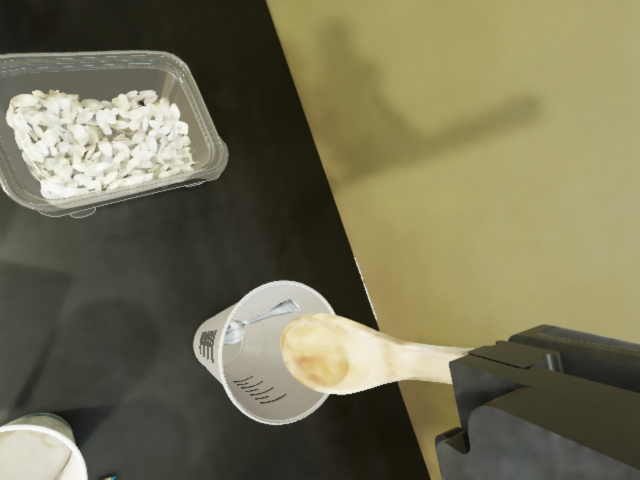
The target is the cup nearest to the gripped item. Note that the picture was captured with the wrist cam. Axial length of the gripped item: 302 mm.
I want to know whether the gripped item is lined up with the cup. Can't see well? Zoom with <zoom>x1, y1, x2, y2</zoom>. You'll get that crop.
<zoom>140, 200, 420, 480</zoom>
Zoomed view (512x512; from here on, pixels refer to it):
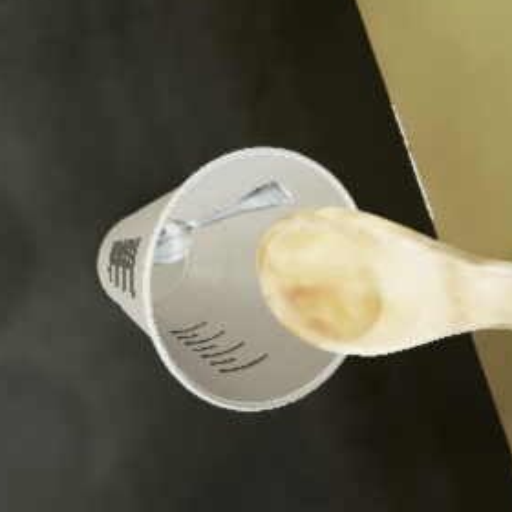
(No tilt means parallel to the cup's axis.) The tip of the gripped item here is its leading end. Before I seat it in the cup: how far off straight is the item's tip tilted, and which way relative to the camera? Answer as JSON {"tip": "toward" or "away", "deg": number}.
{"tip": "toward", "deg": 8.3}
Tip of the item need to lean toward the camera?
No
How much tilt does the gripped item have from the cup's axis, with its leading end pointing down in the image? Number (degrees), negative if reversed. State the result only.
-0.1
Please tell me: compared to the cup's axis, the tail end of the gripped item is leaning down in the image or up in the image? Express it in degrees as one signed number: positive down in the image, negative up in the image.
+0.1
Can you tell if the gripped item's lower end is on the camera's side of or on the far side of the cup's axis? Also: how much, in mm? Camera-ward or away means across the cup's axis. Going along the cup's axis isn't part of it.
7.6 mm to the camera's side
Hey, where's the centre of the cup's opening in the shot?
(269, 272)
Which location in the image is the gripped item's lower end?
(264, 274)
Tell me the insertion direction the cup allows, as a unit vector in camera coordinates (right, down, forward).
[-0.52, 0.21, 0.83]
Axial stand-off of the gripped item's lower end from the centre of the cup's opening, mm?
11.2 mm
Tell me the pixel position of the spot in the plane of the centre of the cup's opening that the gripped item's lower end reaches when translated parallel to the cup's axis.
(251, 273)
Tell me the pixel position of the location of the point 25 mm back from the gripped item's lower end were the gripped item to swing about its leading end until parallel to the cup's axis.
(296, 278)
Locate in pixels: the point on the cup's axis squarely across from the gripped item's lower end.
(282, 273)
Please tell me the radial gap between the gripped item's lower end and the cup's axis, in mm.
7.7
